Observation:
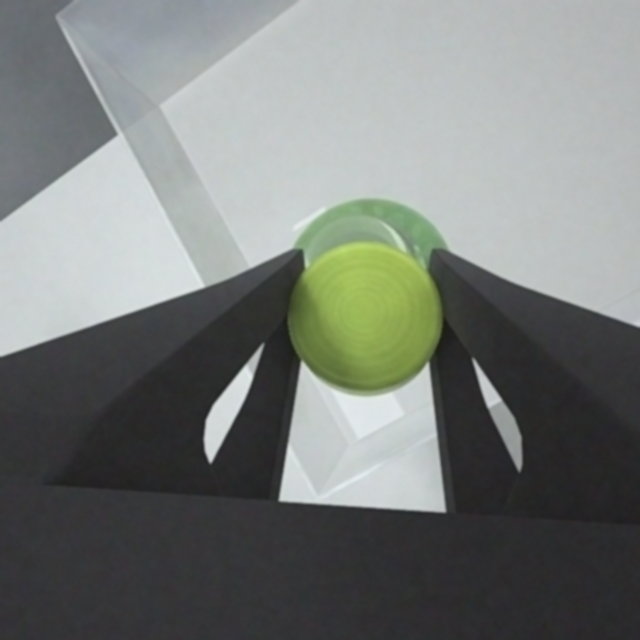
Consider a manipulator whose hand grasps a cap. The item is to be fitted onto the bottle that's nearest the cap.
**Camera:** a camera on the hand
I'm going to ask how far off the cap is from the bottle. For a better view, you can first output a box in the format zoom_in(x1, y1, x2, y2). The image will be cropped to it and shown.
zoom_in(210, 160, 580, 530)
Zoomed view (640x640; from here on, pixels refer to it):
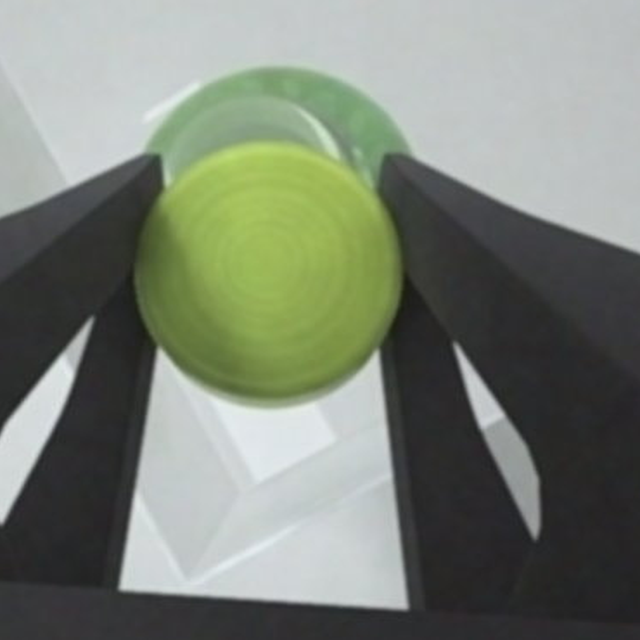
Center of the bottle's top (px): (240, 177)
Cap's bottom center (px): (267, 286)
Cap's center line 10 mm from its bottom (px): (265, 266)
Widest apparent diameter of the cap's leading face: 245 px
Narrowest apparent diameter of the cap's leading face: 237 px
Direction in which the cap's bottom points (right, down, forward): [0.12, 0.23, 0.96]
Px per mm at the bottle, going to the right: 6.7
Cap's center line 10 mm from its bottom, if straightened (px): (257, 283)
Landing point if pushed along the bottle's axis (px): (279, 289)

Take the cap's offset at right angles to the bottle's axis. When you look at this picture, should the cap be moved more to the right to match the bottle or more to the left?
left

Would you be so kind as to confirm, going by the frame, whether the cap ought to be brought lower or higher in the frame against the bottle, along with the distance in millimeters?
Higher, 17 mm

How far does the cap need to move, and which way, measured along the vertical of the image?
17 mm toward the top

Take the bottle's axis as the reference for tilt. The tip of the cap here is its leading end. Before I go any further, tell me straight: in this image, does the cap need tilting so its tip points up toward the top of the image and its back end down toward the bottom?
Yes

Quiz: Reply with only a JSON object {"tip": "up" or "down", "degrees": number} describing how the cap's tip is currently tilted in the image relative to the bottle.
{"tip": "down", "degrees": 11}
